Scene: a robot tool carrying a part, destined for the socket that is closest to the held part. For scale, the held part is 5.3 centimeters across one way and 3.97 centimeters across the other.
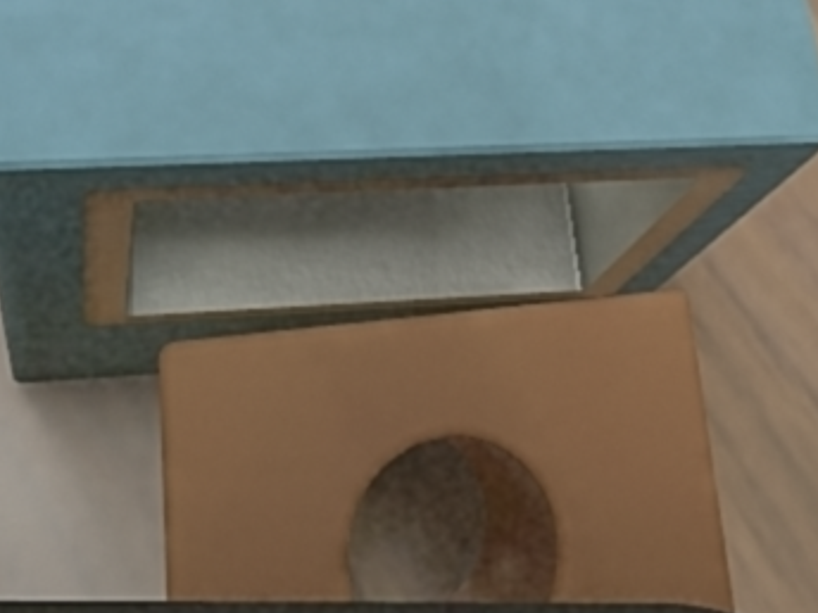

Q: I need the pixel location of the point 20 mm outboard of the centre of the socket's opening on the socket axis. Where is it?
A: (408, 441)

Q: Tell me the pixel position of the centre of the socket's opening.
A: (392, 251)

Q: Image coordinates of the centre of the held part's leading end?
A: (406, 322)

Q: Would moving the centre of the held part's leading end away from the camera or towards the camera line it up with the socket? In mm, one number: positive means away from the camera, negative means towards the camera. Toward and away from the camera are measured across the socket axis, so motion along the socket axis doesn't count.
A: -0.6

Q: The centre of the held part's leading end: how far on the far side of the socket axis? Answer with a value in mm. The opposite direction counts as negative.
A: 0.6

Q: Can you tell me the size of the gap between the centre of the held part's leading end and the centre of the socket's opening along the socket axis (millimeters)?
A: 7.7 mm

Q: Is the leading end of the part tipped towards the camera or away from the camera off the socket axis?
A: Towards

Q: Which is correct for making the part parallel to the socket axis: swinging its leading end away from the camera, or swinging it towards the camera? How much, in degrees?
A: Away, 11°

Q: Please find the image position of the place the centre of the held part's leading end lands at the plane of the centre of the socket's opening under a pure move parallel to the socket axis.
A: (400, 252)

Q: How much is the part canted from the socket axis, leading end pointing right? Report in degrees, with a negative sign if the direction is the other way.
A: 0

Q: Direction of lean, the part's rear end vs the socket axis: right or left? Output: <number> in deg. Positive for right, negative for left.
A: 0

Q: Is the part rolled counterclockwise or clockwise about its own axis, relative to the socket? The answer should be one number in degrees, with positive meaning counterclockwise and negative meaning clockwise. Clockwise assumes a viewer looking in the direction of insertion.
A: 3

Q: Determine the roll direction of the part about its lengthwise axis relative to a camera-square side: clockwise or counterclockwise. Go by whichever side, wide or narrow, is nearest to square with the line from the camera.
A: Clockwise
